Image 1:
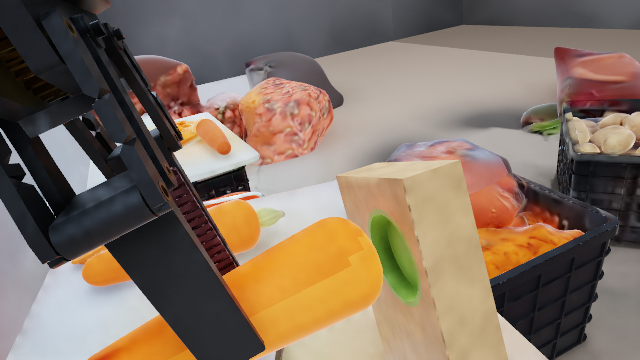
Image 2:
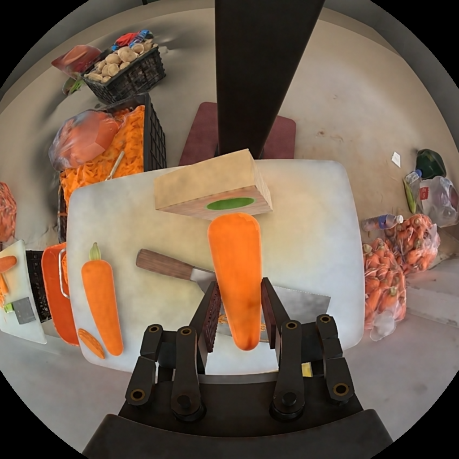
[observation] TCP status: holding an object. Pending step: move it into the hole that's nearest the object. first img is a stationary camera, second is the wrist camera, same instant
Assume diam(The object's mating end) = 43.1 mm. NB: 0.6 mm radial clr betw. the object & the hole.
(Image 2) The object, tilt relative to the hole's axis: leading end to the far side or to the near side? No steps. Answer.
near side

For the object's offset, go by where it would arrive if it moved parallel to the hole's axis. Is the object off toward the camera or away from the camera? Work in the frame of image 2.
toward the camera

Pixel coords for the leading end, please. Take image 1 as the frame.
(371, 248)

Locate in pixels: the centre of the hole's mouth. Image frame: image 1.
(391, 257)

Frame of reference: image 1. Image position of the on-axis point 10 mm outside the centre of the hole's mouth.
(374, 264)

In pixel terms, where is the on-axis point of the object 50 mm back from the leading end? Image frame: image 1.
(276, 297)

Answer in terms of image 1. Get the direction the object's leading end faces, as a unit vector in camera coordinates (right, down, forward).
[0.89, -0.41, 0.19]

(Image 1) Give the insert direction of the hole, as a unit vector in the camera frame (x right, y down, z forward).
[0.92, -0.29, 0.27]

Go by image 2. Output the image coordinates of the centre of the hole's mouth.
(230, 204)

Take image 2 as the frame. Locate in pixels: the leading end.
(231, 213)

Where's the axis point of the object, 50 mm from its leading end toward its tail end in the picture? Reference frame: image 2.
(238, 269)

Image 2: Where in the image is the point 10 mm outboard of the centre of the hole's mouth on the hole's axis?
(232, 214)

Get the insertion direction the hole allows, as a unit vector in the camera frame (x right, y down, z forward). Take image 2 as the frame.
[-0.14, -0.99, 0.08]

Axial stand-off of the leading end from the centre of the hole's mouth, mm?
10.1 mm

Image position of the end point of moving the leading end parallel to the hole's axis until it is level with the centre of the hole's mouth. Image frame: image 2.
(229, 202)

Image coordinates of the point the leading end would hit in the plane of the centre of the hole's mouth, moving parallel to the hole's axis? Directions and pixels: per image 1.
(389, 241)

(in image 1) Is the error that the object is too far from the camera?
No
